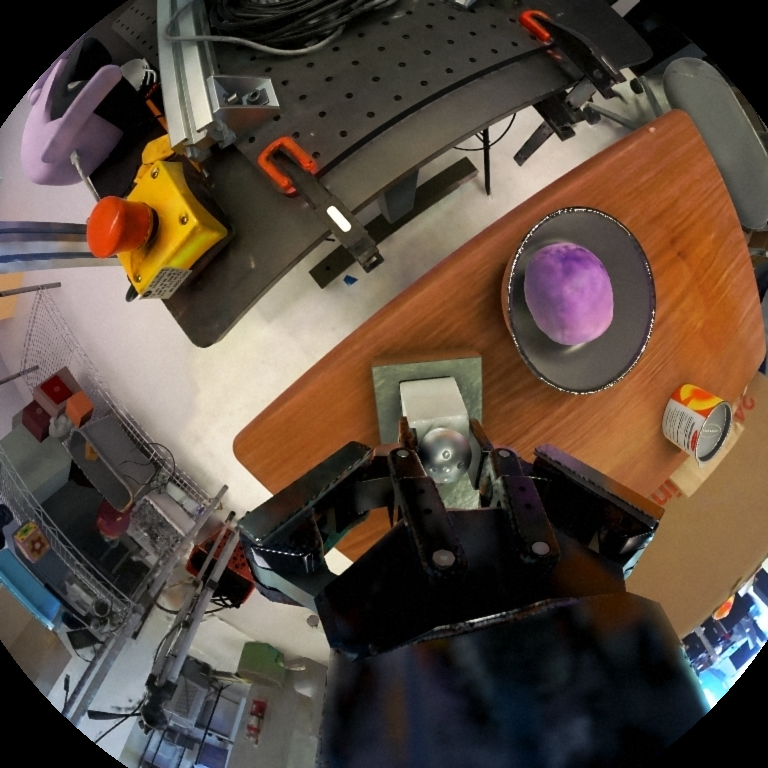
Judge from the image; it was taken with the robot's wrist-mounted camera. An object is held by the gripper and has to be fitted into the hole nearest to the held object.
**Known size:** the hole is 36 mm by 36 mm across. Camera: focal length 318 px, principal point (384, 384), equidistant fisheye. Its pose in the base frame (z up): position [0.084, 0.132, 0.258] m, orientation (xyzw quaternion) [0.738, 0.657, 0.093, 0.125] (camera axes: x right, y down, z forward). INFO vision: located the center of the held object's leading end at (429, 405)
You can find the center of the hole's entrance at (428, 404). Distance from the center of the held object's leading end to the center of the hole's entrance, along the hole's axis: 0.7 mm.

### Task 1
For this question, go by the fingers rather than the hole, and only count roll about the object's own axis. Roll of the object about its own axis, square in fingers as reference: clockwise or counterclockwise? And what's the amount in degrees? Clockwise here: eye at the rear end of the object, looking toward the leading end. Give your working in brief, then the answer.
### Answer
Across its leading end, its midline runs from (402, 407) to (455, 402)
Square in the fingers, that would run from (402, 404) to (455, 405)
So it's rolled about 8° counterclockwise
Answer: counterclockwise, 8°
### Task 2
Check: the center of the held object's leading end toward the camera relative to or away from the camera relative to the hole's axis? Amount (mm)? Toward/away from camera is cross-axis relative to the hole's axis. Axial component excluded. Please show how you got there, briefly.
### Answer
Leading end at (429, 405), hole at (428, 404)
Gap along the axis ≈ 0.7 mm
Pushed straight in, it lands at (428, 404)
Its miss has a component of 0.5 px away from the camera
Scale that way ≈ 1.41 px/mm
Offset = 0.5 / 1.41 = 0.4 mm
Answer: away, 0.4 mm
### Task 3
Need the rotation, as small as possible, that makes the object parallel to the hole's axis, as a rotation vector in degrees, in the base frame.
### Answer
[0, 1, 0]
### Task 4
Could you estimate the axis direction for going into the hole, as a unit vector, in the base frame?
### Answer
[0.00, 0.00, -1.00]
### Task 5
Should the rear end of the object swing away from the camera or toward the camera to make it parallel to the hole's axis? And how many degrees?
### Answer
away, 1°
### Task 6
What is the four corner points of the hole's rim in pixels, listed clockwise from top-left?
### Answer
(398, 380), (454, 375), (455, 426), (403, 431)
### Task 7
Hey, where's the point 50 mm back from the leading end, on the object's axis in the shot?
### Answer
(438, 439)
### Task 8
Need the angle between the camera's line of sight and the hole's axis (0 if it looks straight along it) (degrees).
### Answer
22°
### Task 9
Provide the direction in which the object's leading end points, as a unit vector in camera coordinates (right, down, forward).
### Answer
[0.03, -0.28, 0.96]
